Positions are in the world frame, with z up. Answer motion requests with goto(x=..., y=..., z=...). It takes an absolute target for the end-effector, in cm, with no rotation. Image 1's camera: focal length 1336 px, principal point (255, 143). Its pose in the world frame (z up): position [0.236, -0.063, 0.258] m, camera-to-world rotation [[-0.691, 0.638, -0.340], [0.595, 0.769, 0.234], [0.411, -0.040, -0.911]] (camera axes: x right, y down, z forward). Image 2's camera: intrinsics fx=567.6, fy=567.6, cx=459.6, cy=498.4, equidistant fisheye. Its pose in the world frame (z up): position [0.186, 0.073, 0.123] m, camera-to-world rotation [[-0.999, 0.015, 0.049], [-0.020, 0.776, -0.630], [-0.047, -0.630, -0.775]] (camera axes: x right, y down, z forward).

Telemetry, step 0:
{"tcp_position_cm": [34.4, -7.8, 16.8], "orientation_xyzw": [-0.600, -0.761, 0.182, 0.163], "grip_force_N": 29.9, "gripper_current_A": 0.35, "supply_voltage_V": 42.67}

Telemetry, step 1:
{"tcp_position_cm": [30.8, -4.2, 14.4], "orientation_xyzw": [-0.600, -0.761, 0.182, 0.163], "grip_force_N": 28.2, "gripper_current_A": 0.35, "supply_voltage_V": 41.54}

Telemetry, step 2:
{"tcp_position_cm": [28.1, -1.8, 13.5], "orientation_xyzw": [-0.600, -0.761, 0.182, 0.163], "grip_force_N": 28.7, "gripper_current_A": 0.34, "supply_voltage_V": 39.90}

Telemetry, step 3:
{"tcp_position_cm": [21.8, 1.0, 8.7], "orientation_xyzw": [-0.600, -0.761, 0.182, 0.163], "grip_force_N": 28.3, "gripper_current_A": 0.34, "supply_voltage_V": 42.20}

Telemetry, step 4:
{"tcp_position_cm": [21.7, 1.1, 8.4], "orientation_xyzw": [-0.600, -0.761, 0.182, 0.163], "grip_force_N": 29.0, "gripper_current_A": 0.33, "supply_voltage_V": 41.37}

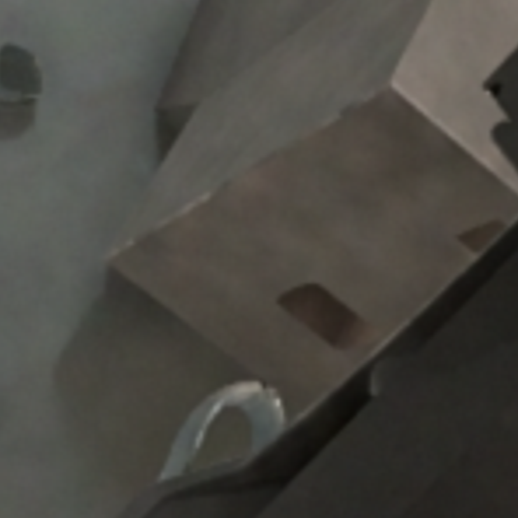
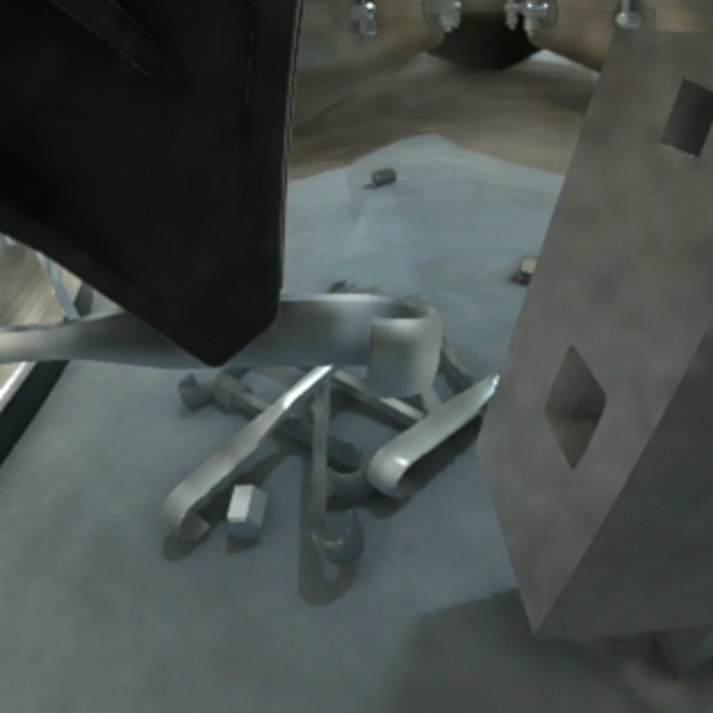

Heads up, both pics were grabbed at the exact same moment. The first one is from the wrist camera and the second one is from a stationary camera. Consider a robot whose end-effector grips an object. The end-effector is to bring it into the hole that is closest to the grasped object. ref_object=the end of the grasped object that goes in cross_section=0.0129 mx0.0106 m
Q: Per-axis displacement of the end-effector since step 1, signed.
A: [-9.1, 5.3, -6.0]
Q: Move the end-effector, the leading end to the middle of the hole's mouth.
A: goto(x=19.9, y=1.4, z=7.6)
